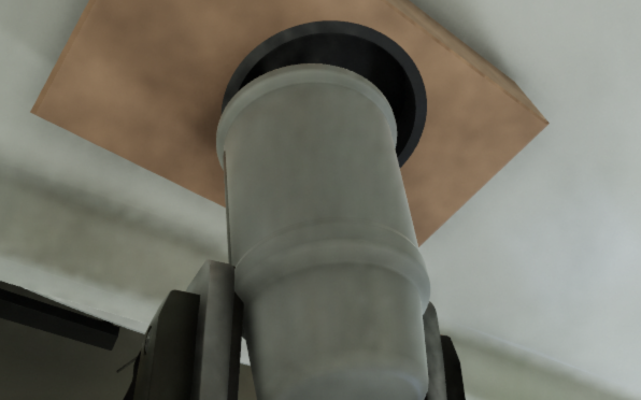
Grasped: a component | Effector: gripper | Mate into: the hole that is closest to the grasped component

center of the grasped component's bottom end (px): [306, 138]
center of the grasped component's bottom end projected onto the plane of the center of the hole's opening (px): [303, 122]

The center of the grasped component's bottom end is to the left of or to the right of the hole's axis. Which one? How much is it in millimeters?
left, 5.6 mm
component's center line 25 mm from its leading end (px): [316, 209]
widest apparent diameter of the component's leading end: 178 px
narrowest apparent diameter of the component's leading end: 138 px
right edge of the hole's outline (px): [415, 102]
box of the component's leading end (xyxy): [216, 61, 394, 200]
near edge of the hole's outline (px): [309, 34]
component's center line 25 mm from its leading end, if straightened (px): [316, 198]
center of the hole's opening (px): [325, 120]
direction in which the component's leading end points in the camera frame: [-0.09, -0.69, 0.72]

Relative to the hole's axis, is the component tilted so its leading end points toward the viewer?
yes

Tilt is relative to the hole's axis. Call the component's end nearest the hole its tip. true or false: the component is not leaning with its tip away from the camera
true
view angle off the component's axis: 40 degrees

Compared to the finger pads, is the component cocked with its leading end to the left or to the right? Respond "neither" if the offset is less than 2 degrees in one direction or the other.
neither
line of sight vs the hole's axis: 31 degrees
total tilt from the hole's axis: 8 degrees
